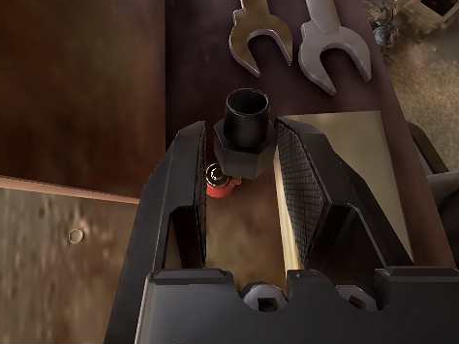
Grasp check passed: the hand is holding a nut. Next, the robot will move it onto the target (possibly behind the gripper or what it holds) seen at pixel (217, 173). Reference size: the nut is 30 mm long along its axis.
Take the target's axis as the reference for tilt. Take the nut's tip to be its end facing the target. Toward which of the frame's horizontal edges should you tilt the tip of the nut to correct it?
Toward the top edge
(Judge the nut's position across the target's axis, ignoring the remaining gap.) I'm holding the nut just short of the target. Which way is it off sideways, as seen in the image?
Right.
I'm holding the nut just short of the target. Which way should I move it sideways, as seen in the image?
Left.
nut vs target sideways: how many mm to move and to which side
11 mm, left
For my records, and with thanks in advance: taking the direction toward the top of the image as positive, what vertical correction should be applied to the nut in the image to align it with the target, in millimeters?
-5 mm
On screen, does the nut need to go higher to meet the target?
No
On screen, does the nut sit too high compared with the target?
Yes
